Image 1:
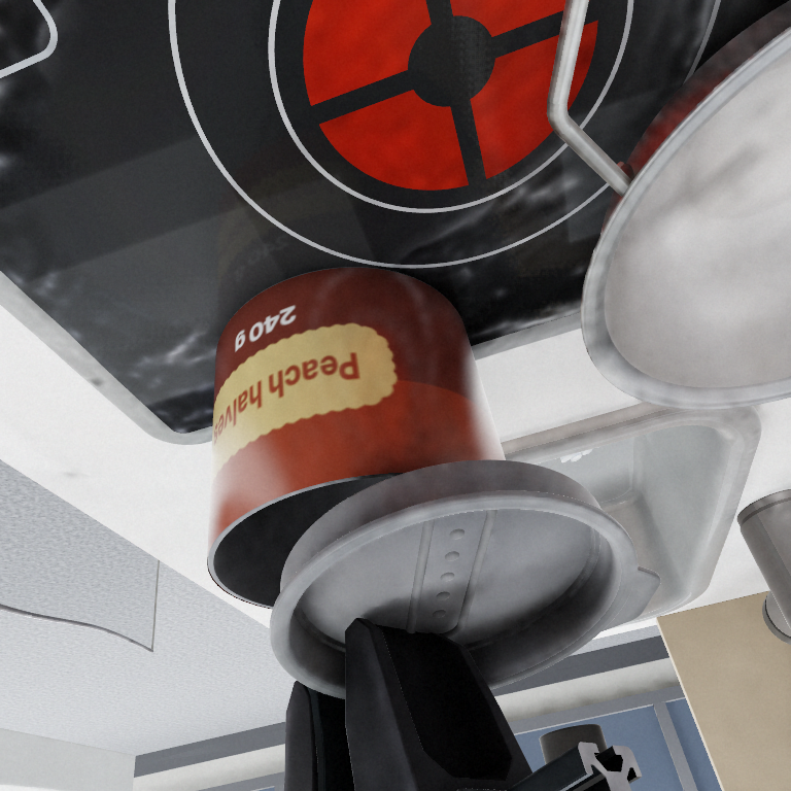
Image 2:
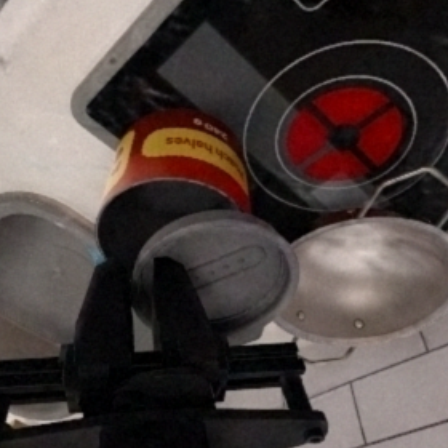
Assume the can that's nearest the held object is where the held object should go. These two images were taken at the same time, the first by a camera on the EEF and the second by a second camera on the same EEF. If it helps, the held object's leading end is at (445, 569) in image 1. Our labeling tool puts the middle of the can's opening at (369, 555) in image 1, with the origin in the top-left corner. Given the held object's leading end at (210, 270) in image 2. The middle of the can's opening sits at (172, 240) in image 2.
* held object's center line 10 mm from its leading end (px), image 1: (458, 617)
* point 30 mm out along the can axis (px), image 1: (390, 710)
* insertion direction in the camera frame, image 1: [-0.15, -0.78, 0.60]
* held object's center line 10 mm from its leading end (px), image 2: (214, 288)
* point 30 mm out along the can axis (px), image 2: (167, 299)
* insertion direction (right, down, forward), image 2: [0.09, -0.63, 0.77]
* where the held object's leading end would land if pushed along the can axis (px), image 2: (210, 253)
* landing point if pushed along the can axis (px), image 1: (436, 524)
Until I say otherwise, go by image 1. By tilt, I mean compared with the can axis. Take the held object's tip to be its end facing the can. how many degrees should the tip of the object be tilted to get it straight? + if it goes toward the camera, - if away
+11°
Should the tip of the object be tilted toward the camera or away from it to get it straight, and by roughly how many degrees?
Toward the camera, 11°
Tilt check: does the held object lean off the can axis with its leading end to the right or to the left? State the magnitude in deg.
left, 2°
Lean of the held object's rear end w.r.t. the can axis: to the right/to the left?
right
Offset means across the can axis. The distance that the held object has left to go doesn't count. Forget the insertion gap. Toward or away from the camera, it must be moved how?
Away from the camera
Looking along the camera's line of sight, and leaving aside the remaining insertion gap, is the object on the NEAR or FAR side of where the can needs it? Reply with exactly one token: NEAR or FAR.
NEAR
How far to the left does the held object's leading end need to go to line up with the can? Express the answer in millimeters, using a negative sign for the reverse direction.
14.4
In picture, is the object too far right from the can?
Yes
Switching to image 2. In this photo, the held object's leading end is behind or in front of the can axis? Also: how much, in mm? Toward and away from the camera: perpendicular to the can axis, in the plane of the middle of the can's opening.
behind, 6.5 mm
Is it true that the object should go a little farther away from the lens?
No
